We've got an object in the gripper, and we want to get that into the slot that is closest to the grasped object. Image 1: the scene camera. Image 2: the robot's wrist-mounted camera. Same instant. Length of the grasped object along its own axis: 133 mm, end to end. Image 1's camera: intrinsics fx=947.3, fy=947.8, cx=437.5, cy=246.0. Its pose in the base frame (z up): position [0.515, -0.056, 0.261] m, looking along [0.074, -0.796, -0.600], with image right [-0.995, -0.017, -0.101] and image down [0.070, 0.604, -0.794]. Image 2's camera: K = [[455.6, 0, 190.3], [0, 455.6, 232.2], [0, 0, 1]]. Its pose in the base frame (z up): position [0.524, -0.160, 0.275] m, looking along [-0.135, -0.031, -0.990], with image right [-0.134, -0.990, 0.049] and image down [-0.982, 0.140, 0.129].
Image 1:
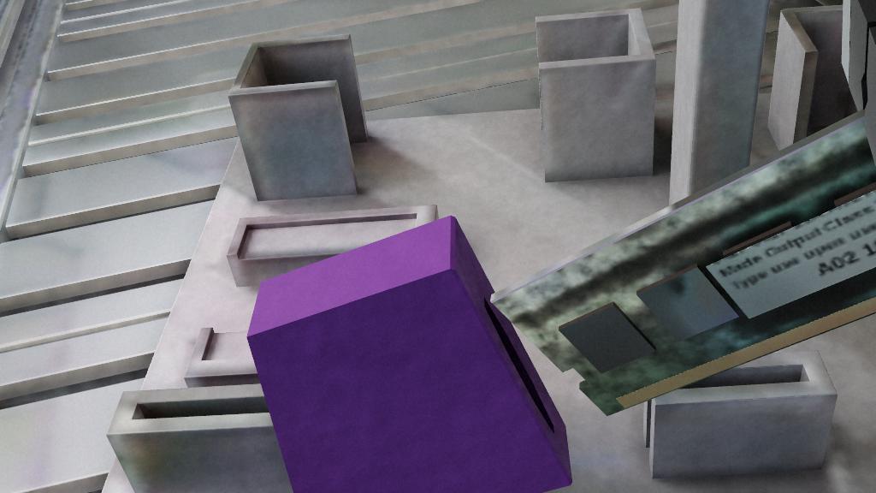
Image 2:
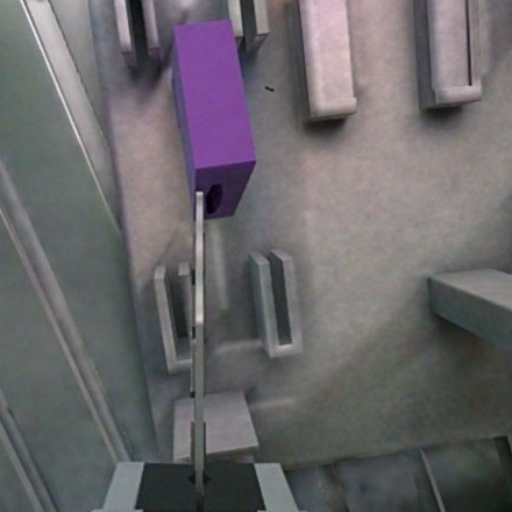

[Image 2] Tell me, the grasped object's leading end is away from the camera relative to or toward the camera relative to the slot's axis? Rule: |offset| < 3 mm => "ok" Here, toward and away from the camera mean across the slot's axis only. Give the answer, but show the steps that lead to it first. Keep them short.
Image 2: leading end at (198, 223), slot at (213, 200)
Image 1: leading end at (551, 358), slot at (521, 369)
Let g be the gap along the axis, d the offset away from image 2's camera, and s the offset to the right in image 2
s ≈ -5.0 mm
In image 2 it looks 5.4 mm out along the axis: 0.97 g + 0.24 d = 5.4
In image 1 it looks -0.4 mm across the axis (down is positive): 0.68 d - 0.74 s = -0.4
Solving: g = 7.1 mm, d = -6.0 mm
Answer: toward
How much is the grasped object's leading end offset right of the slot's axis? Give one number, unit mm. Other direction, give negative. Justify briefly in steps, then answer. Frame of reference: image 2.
Leading end at (198, 223), slot at (213, 200)
Gap along the axis ≈ 7.0 mm
Pushed straight in, it lands at (194, 198)
Its miss has a component of 17.9 px left
Scale that way ≈ 3.61 px/mm
Offset = 17.9 / 3.61 = 5.0 mm
Answer: -5.0
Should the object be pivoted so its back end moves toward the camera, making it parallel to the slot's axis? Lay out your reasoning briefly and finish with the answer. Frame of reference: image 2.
If it were straight, the object would be seen about 79° from end-on
It's seen about 62° from end-on
Its back end leans 79 - 62 = 17° toward the camera, so its leading end points away from the camera
Answer: no
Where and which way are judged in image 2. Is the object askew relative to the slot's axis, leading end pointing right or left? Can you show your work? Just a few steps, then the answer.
Leading end at (198, 223)
50 mm back along its center line: (198, 425)
If it were straight, that would be at (228, 418)
The difference has a component of 27.3 px left
At about 4.28 px/mm, that's 27.3 / 4.28 = 6.4 mm
Its back end leans asin(6.4 / 50) = 7° that way, so its leading end points right
Answer: right
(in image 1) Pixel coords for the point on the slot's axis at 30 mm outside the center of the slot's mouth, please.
(694, 317)
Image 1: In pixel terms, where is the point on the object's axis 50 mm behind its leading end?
(855, 225)
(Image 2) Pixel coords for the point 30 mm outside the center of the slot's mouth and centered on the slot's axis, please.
(230, 307)
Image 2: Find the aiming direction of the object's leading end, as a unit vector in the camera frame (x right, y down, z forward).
[0.01, -0.89, 0.45]
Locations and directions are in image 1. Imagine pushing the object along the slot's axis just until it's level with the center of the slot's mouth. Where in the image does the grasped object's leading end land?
(510, 370)
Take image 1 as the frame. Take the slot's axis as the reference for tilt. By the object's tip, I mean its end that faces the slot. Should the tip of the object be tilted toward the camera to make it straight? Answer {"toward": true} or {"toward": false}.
{"toward": true}
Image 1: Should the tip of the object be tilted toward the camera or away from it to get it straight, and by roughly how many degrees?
Toward the camera, 18°
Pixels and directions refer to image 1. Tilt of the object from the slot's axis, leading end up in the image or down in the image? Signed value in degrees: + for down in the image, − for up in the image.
6
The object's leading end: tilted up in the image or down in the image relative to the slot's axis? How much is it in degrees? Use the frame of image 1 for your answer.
down, 6°
